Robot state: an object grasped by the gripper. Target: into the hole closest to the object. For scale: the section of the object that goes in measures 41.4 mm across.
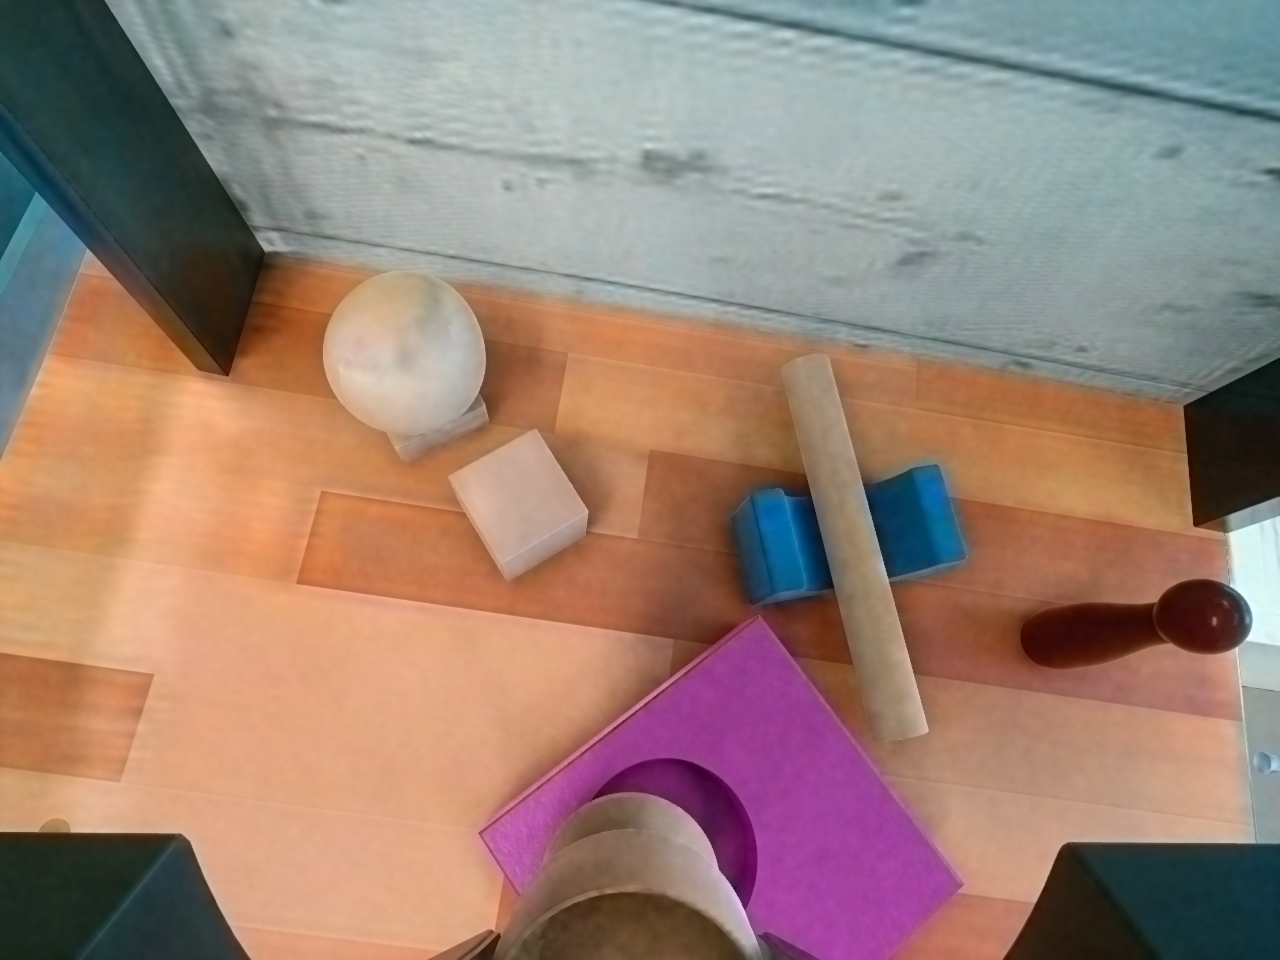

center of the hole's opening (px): (666, 856)
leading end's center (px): (629, 881)
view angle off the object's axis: 23°
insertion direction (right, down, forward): [-0.09, 0.29, 0.95]
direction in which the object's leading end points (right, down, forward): [-0.01, 0.08, 1.00]
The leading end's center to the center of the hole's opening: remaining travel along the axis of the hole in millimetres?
Can't tell exactly when looking along the axis: about 0 to 18 mm. A side view would settle it.
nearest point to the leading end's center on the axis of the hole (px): (673, 867)
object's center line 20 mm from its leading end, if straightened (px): (637, 901)
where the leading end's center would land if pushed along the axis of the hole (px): (625, 869)
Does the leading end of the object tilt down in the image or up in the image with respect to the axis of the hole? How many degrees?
12° up
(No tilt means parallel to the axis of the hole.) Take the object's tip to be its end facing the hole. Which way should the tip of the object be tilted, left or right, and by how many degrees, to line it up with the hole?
Left, 5 degrees
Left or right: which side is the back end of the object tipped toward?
Left
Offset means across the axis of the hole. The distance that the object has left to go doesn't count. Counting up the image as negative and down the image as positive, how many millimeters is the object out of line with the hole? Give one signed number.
+3 mm
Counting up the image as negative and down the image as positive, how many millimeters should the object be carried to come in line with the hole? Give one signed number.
-3 mm
